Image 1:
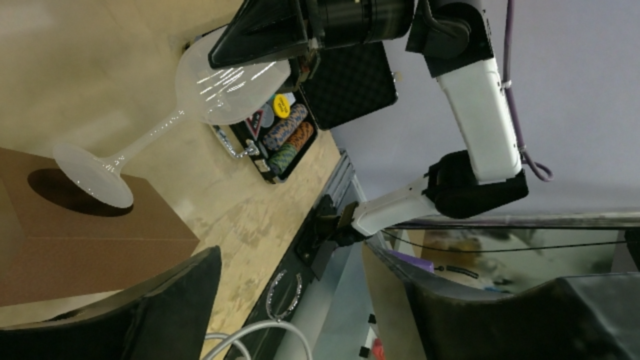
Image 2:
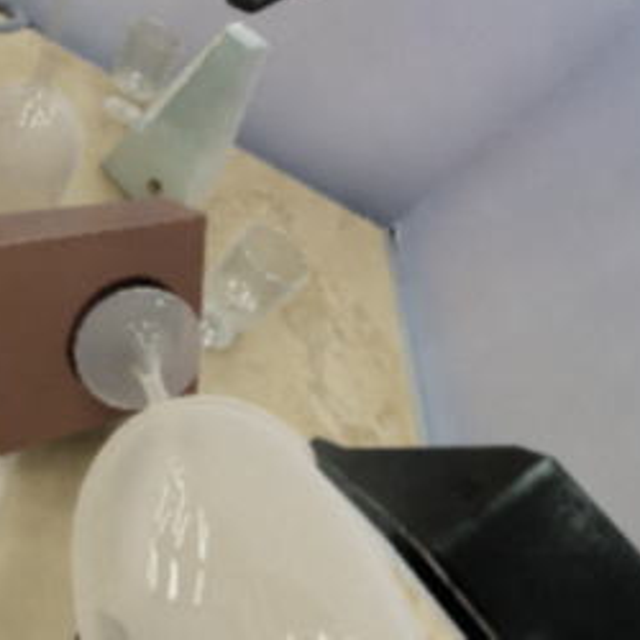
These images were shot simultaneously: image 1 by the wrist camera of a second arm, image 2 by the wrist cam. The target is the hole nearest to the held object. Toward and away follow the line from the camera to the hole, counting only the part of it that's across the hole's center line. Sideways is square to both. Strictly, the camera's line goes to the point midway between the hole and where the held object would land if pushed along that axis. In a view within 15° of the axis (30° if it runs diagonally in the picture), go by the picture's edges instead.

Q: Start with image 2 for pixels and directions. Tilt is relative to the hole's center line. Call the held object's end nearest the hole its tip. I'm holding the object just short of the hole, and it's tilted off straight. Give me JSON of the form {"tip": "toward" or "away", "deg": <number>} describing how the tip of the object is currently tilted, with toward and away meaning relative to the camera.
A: {"tip": "away", "deg": 17.9}
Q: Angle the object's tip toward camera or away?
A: toward
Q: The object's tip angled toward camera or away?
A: away
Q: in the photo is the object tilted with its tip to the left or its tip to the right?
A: right
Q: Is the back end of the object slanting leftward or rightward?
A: It slants leftward.
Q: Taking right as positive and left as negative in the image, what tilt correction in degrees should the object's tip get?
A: -9.4°
